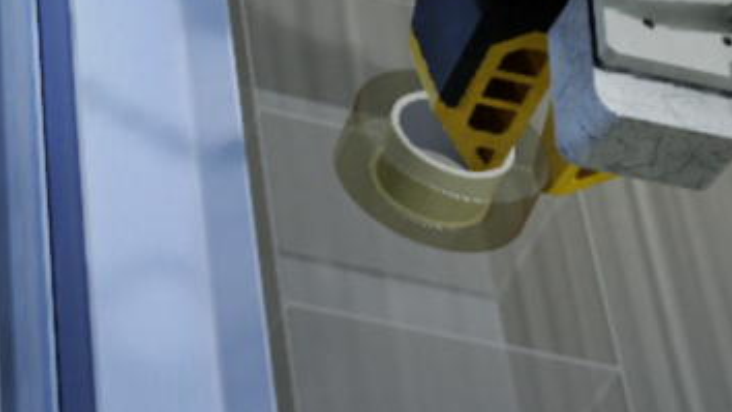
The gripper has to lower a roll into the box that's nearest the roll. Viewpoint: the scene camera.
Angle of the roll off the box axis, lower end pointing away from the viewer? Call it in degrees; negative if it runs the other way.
-3
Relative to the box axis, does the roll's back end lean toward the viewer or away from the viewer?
Away
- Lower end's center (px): (429, 185)
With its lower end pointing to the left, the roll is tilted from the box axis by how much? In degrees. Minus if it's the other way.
-5
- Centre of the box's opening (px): (437, 237)
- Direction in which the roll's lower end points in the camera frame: [-0.38, 0.77, 0.51]
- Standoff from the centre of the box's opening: 7 mm
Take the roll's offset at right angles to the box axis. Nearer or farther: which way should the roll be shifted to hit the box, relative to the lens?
Nearer
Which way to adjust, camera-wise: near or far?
Near.
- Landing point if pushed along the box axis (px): (418, 204)
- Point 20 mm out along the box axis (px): (469, 185)
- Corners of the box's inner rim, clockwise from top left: (258, 109), (575, 182), (619, 367), (284, 299)
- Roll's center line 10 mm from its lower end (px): (443, 156)
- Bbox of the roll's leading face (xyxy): [332, 118, 525, 254]
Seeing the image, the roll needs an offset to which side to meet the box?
The right
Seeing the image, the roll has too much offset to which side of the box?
The left
